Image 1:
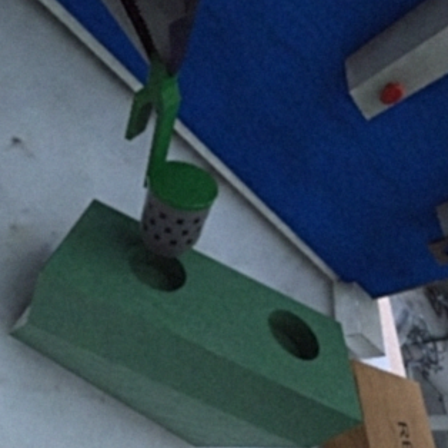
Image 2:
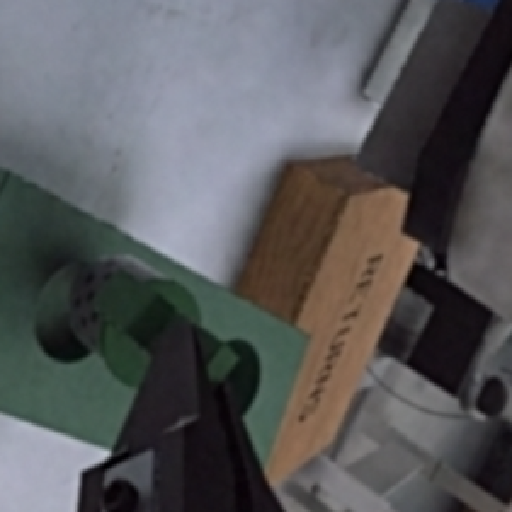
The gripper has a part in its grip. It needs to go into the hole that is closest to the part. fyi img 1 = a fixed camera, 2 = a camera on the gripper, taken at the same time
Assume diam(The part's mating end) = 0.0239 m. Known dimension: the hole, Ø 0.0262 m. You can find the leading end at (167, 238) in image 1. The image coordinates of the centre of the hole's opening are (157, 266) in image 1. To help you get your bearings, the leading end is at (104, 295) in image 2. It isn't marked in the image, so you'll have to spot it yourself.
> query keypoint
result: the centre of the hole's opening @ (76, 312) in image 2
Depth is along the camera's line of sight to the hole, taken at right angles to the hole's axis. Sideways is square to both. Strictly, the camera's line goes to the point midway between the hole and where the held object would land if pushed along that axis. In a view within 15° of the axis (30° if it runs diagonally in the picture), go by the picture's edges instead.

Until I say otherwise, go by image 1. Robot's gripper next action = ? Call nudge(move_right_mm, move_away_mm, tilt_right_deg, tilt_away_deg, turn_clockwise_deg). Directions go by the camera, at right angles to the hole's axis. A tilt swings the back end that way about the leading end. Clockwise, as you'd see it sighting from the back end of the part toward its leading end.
nudge(2.3, -6.2, 9, 9, 0)

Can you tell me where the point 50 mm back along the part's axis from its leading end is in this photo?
(202, 117)

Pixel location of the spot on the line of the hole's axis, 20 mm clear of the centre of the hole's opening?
(178, 230)

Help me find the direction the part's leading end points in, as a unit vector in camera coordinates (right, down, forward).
[-0.19, 0.60, 0.78]

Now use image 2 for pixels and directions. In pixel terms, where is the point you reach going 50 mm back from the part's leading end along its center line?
(204, 374)

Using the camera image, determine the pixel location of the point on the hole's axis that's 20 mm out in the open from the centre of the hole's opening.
(124, 333)

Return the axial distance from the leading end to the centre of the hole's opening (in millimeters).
9.8 mm

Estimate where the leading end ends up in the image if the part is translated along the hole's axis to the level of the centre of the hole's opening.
(82, 286)

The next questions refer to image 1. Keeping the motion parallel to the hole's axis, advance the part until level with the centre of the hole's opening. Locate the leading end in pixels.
(157, 255)

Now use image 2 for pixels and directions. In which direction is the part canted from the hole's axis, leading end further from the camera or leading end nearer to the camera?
Further

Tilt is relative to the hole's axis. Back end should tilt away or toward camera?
away
